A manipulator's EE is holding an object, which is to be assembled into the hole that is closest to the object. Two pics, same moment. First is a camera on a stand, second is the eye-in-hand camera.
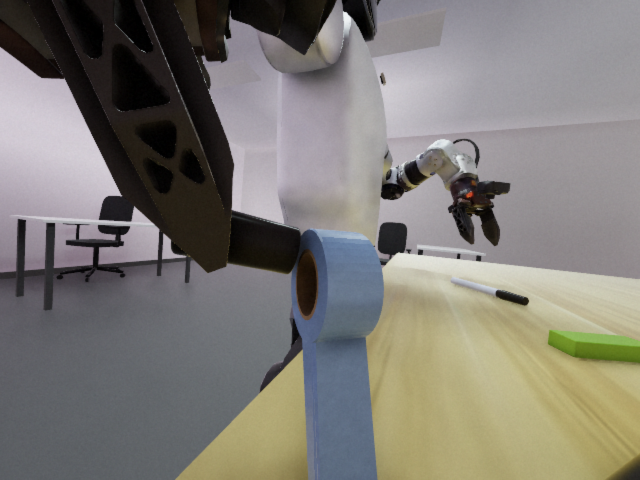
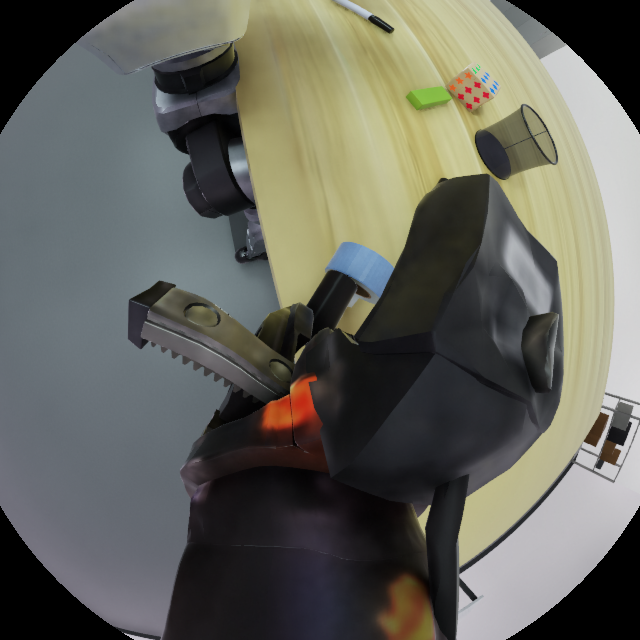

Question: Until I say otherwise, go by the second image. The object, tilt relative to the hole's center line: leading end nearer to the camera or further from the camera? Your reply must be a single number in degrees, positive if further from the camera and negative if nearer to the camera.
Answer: 10
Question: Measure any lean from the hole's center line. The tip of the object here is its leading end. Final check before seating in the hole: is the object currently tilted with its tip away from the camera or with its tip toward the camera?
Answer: It is tilted with its tip 10° away from the camera.
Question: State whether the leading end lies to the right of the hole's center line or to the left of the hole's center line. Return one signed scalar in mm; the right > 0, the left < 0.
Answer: -7.0
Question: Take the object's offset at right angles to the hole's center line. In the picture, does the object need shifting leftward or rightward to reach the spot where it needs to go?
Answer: It needs shifting rightward.
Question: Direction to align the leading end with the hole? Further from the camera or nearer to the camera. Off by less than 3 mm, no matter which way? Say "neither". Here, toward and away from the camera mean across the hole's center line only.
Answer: further
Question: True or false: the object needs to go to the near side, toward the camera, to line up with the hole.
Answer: False
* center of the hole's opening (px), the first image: x=305, y=283
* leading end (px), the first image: x=293, y=250
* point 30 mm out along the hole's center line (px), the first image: x=209, y=284
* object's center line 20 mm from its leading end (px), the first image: x=238, y=238
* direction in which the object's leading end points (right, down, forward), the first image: [0.91, 0.23, 0.35]
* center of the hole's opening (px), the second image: x=353, y=287
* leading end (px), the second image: x=342, y=280
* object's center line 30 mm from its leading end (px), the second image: x=313, y=329
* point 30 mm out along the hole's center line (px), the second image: x=326, y=332
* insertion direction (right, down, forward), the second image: [0.52, -0.86, 0.04]
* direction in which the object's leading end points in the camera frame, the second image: [0.49, -0.84, 0.21]
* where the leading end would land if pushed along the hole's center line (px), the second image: x=344, y=276
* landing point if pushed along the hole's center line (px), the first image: x=299, y=251
